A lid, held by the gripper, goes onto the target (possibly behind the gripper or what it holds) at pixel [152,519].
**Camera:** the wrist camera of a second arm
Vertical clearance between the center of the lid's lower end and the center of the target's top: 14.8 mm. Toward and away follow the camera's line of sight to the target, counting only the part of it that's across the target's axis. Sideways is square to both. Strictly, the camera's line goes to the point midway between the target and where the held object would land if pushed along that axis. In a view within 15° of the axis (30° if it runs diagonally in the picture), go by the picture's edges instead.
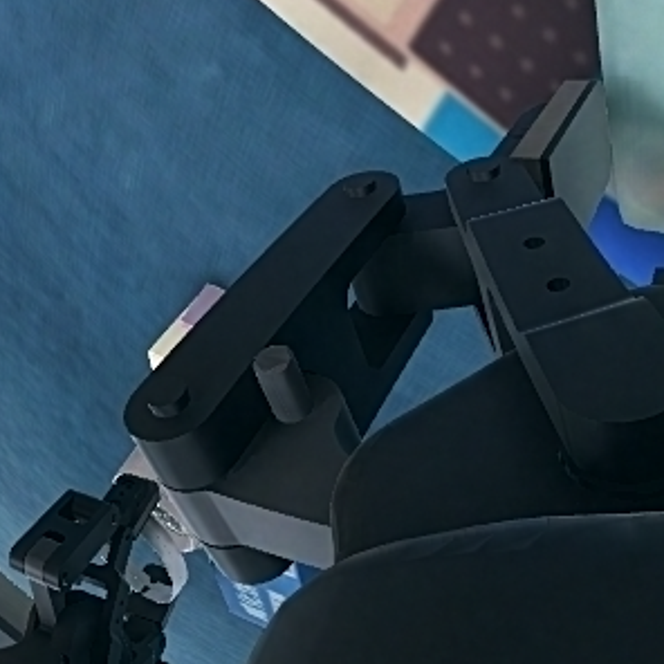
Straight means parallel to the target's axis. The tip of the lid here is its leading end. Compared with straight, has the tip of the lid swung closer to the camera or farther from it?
farther
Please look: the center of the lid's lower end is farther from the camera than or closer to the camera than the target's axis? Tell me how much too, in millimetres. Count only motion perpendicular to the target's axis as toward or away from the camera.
Hard to tell from this view: somewhere between 13.0 mm closer and 2.0 mm farther. I'd look again from closer, or from another side.
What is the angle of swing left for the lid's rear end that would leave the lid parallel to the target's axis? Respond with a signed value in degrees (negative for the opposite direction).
-11
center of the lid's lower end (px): [143, 541]
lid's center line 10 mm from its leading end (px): [132, 552]
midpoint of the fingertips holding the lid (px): [152, 532]
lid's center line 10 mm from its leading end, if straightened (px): [134, 555]
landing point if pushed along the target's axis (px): [156, 520]
